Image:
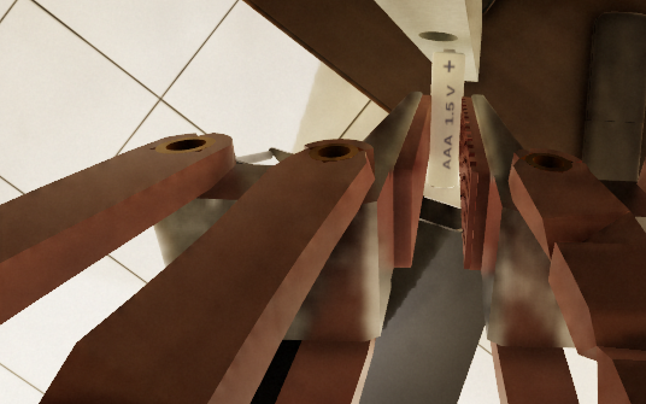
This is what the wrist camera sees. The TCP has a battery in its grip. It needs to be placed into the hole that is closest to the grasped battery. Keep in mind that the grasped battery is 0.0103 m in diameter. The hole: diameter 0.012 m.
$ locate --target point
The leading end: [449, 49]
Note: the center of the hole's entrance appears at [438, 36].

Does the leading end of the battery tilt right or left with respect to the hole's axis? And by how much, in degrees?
1° left
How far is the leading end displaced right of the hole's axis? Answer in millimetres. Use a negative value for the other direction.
3.7
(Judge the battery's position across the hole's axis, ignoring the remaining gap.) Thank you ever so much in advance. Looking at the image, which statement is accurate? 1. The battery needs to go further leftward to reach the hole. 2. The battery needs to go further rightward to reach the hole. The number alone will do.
1
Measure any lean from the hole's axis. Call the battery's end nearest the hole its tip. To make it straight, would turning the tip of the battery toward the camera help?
No
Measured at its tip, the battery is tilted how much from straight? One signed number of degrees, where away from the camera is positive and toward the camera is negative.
-8°
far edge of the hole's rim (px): [438, 41]
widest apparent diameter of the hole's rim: 40 px
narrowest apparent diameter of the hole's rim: 9 px
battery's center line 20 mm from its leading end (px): [446, 112]
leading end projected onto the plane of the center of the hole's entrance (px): [450, 39]
